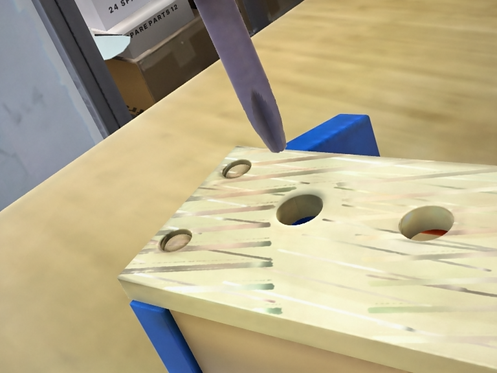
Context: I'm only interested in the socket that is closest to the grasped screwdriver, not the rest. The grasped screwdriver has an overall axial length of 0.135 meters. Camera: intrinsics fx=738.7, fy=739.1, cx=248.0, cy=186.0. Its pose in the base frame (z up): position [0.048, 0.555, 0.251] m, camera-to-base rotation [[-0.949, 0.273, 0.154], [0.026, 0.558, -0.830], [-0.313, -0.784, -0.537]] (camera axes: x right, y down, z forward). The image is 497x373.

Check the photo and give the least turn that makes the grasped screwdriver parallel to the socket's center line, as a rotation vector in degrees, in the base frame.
[1, -3, 0]
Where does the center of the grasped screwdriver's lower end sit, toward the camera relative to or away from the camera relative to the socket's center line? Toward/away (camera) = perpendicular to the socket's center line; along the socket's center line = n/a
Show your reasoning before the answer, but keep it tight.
Lower end at [279, 149], socket at [299, 209]
Gap along the axis ≈ 23.8 mm
Pushed straight in, it lands at [302, 213]
Its miss has a component of 4.6 px toward the camera
Scale that way ≈ 1.93 px/mm
Offset = 4.6 / 1.93 = 2.4 mm
=> Toward
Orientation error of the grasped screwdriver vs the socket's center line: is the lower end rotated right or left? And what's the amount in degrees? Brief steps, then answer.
Lower end at [279, 149]
30 mm back along its center line: [240, 59]
If it were straight, that would be at [246, 56]
The difference has a component of 6.7 px left
At about 3.81 px/mm, that's 6.7 / 3.81 = 1.8 mm
Its tail end leans asin(1.8 / 30) = 3° that way, so its lower end points right
=> Right, 3 degrees
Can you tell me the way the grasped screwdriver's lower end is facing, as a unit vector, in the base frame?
[-0.06, -0.02, -1.00]
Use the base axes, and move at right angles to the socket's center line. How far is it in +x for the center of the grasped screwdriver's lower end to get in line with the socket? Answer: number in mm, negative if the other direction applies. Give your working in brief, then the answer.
Move right ≈ -0.4 mm, along [-0.99, -0.12, 0.00]
Move away from the camera ≈ 2.4 mm, along [0.12, -0.99, 0.00]
x: -0.4 × -0.99 + 2.4 × 0.12 = 0.7 mm
=> 0.7
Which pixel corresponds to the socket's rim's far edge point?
[294, 196]
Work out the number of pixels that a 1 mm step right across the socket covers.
3.3
